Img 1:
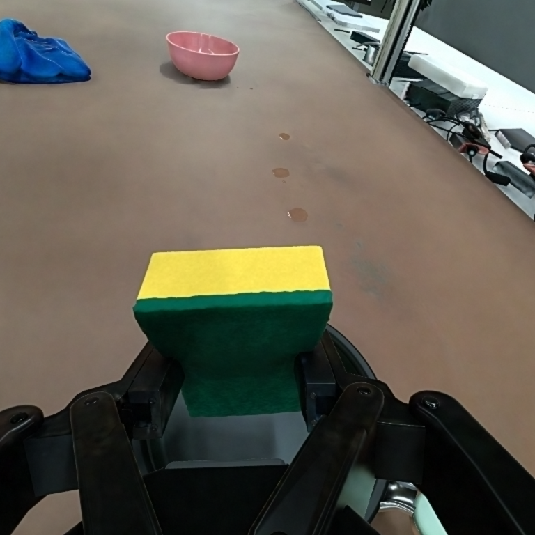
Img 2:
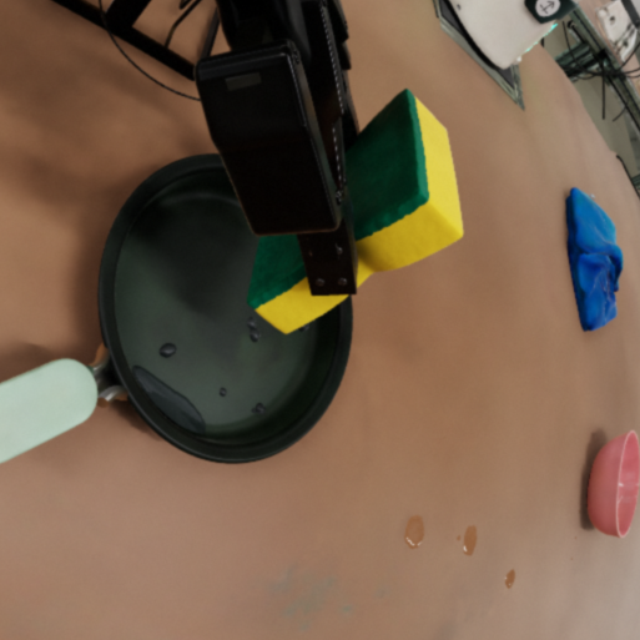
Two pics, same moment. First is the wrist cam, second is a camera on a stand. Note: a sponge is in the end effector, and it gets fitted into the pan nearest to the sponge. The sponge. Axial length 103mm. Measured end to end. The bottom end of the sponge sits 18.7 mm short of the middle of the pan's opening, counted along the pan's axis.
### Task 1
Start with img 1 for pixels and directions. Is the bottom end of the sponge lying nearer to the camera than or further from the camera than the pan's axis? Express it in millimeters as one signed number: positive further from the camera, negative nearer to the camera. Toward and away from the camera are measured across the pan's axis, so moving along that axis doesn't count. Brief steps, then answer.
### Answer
Img 1: leading end at (243, 391), pan at (269, 401)
Img 2: leading end at (276, 261), pan at (246, 302)
Let g be the gap along the axis, d the offset away from img 1's camera, and s the offset to the right in img 1
s ≈ -16.3 mm
In img 1 it looks -2.0 mm out along the axis: 0.44 g + 0.9 d + 0.07 s = -2.0
In img 2 it looks 20.3 mm out along the axis: 0.62 g + 0.31 d - 0.72 s = 20.3
Solving: g = 18.9 mm, d = -10.2 mm
=> -10.2
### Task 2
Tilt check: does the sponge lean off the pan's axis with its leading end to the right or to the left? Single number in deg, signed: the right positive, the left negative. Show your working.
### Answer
Leading end at (243, 391)
50 mm back along its center line: (236, 347)
If it were straight, that would be at (258, 345)
The difference has a component of 19.7 px to the left
At about 2.09 px/mm, that's 19.7 / 2.09 = 9.4 mm
Its back end leans asin(9.4 / 50) = 11° that way, so its leading end points to the right
=> 11
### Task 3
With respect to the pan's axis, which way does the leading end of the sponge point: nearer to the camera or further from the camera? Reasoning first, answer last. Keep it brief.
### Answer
Leading end at (243, 391)
50 mm back along its center line: (236, 347)
If it were straight, that would be at (258, 345)
The difference has a component of 9.0 px nearer to the camera
At about 1.82 px/mm, that's 9.0 / 1.82 = 4.9 mm
Its back end leans asin(4.9 / 50) = 6° that way, so its leading end points further from the camera
=> further
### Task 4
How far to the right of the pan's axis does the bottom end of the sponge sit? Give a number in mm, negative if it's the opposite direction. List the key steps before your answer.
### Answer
Leading end at (243, 391), pan at (269, 401)
Gap along the axis ≈ 18.7 mm
Pushed straight in, it lands at (239, 404)
Its miss has a component of 26.3 px to the left
Scale that way ≈ 1.61 px/mm
Offset = 26.3 / 1.61 = 16.3 mm
=> -16.3
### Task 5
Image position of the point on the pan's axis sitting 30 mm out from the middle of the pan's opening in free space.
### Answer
(279, 379)
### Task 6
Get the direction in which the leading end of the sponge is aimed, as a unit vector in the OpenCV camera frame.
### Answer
[0.02, 0.68, 0.73]
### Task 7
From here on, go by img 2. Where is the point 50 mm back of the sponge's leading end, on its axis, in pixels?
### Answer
(348, 213)
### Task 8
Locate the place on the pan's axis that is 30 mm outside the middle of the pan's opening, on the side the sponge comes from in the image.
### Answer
(283, 291)
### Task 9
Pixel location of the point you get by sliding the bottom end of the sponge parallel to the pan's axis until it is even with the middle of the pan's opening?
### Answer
(254, 269)
